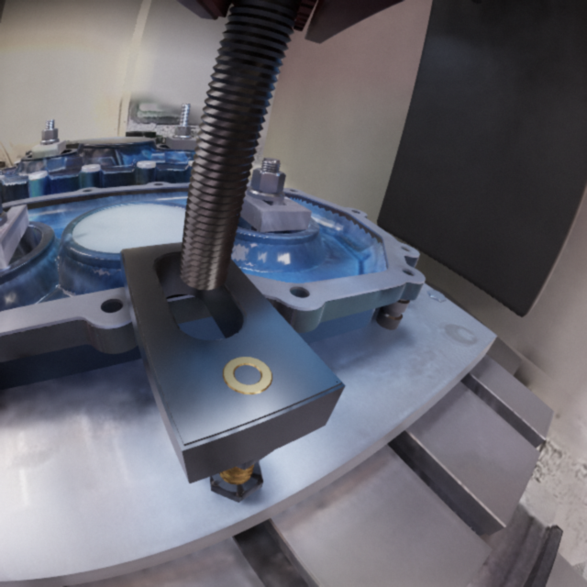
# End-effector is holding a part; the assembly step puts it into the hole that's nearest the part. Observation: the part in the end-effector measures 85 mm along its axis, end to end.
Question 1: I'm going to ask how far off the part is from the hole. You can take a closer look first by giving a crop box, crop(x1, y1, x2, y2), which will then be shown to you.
crop(80, 50, 420, 390)
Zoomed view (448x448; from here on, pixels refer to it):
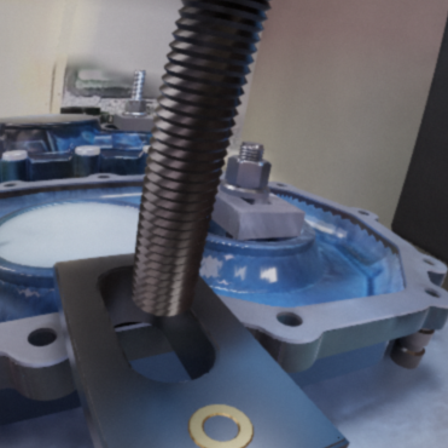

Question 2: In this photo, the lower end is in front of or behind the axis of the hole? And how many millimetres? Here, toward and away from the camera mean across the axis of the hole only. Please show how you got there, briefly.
Lower end at [162, 294], hole at [150, 313]
Gap along the axis ≈ 4.5 mm
Pushed straight in, it lands at [162, 310]
Its miss has a component of 2.9 px away from the viewer
Scale that way ≈ 2.26 px/mm
Offset = 2.9 / 2.26 = 1.3 mm
Answer: Behind, 1.3 mm

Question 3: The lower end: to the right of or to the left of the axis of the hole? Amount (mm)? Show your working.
Lower end at [162, 294], hole at [150, 313]
Gap along the axis ≈ 4.5 mm
Pushed straight in, it lands at [162, 310]
Its miss has a component of 11.6 px to the right
Scale that way ≈ 4.15 px/mm
Offset = 11.6 / 4.15 = 2.8 mm
Answer: Right, 2.8 mm

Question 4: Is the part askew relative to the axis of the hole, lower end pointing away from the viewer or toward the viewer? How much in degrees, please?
Away, 10°

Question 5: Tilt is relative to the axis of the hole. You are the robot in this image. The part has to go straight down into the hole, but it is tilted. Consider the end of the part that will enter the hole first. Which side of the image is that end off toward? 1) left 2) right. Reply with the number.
1

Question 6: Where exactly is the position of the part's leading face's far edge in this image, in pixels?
[163, 274]

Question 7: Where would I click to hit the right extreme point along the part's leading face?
[194, 296]

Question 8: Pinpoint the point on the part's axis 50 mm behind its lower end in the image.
[206, 73]

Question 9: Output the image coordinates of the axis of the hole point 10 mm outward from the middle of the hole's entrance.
[151, 275]

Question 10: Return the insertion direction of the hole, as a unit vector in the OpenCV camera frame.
[-0.19, 0.83, 0.52]
